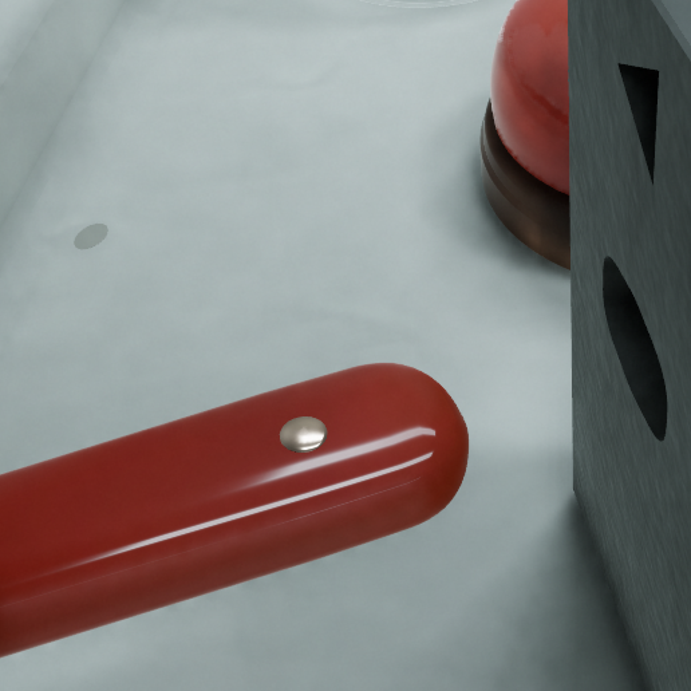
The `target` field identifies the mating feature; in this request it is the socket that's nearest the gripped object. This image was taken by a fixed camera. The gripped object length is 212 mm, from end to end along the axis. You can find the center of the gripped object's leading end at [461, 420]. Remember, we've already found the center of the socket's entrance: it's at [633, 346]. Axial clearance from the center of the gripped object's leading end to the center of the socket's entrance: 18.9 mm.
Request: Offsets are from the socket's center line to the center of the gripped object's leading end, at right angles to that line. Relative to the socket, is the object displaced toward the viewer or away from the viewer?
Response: Away from the viewer

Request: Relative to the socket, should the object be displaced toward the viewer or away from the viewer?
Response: Toward the viewer

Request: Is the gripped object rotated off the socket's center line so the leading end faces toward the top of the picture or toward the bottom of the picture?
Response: up

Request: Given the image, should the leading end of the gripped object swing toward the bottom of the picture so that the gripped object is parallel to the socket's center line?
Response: yes

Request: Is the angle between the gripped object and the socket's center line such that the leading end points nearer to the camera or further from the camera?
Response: further
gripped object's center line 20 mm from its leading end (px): [276, 477]
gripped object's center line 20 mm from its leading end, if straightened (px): [271, 464]
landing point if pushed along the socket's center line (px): [630, 382]
